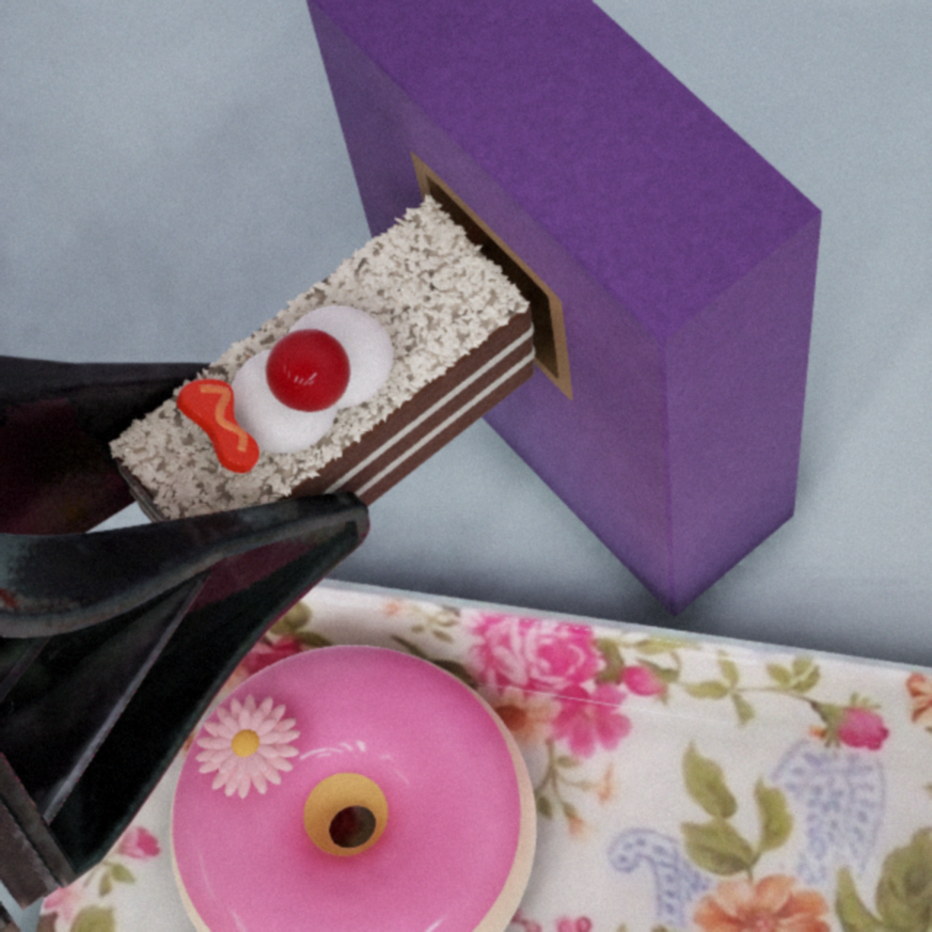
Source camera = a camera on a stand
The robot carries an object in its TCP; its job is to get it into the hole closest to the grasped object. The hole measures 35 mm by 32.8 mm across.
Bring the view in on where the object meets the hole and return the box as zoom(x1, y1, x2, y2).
zoom(80, 170, 590, 680)
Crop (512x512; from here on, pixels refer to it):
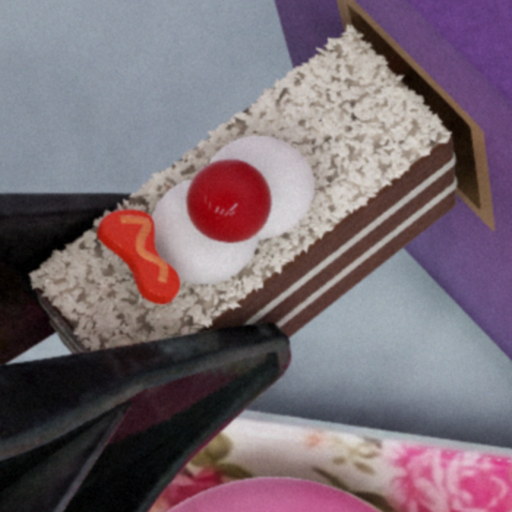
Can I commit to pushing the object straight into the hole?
Not yet. Turn the object 2.9 degrees counterclockwise, as seen from its tail end. Then push it straight in.
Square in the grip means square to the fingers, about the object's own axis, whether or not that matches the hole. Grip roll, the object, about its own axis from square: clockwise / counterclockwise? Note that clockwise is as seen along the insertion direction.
Clockwise
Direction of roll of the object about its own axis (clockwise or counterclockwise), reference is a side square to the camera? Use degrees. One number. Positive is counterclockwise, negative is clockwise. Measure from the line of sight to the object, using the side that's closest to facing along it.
21.9
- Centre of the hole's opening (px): [416, 109]
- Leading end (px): [408, 112]
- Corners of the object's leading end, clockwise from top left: [351, 17], [459, 129], [462, 203], [361, 97]
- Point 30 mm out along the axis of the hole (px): [286, 213]
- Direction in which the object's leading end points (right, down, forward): [0.77, -0.61, 0.20]
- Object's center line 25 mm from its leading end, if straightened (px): [300, 199]
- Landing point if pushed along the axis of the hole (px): [414, 108]
